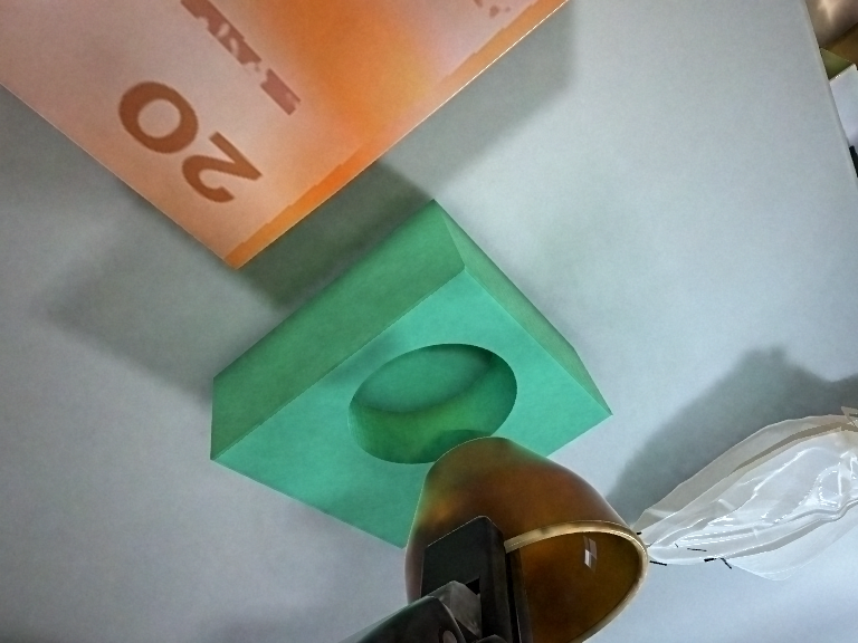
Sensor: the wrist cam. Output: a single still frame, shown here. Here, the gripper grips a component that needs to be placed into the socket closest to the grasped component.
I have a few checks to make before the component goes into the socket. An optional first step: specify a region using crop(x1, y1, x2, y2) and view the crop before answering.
crop(160, 223, 580, 643)
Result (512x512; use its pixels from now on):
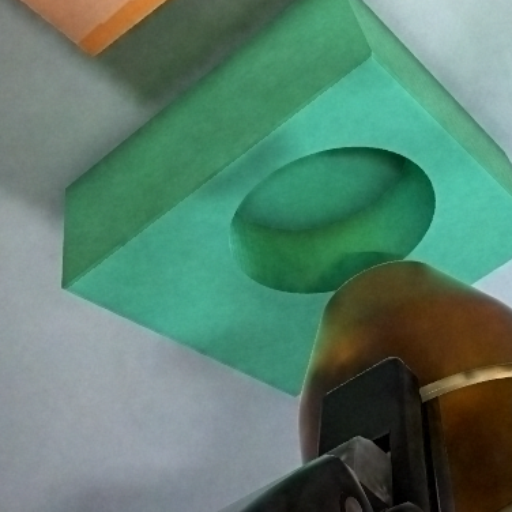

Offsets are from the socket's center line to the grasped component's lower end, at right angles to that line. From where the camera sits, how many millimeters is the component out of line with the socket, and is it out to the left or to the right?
6.4 mm, to the right

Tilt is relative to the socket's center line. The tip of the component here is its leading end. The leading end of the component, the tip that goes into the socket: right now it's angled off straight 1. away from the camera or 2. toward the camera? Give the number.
1

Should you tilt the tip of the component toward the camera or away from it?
toward

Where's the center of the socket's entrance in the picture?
(334, 226)

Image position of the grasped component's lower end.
(382, 304)

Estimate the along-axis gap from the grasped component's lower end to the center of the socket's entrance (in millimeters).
33.5

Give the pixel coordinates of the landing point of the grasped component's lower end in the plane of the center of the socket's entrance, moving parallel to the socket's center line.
(353, 217)

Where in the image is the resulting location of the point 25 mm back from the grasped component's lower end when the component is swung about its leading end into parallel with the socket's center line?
(409, 382)
